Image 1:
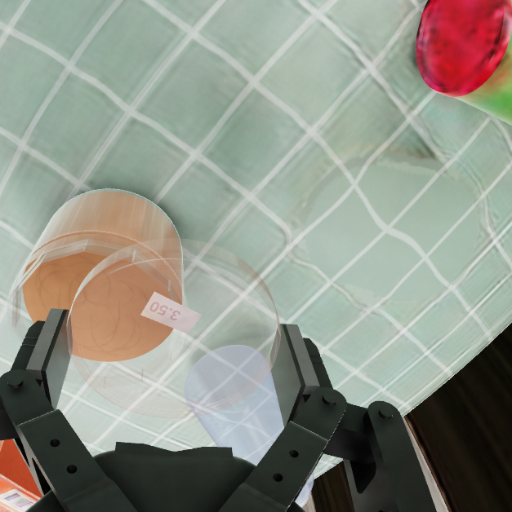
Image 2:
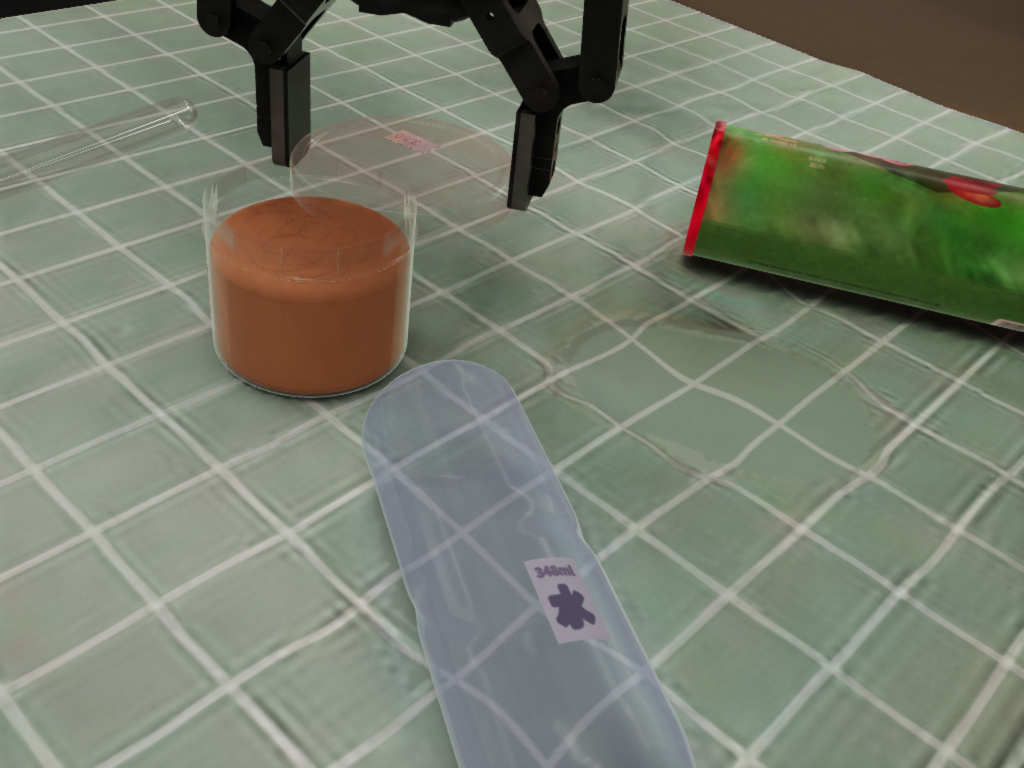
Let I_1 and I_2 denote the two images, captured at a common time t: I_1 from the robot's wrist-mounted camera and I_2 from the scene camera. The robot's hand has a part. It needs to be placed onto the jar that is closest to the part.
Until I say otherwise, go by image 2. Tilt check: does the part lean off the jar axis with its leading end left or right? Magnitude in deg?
1° right

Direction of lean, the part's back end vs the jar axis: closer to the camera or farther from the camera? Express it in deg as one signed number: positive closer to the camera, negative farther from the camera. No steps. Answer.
-1

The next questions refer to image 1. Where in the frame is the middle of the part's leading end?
[173, 332]

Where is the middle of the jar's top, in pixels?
[94, 327]

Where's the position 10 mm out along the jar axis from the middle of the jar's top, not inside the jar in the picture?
[91, 342]

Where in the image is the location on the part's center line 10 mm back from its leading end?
[173, 348]

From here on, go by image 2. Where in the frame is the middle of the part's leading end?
[404, 186]

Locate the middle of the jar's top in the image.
[312, 198]

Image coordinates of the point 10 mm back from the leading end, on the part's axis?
[405, 161]

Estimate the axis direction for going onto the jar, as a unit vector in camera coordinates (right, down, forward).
[-0.12, 0.79, 0.60]

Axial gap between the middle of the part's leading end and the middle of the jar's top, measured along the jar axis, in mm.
9 mm

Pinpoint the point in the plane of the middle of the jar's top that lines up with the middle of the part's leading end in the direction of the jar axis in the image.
[403, 208]

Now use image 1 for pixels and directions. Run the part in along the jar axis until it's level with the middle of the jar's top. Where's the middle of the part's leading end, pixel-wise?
[173, 319]
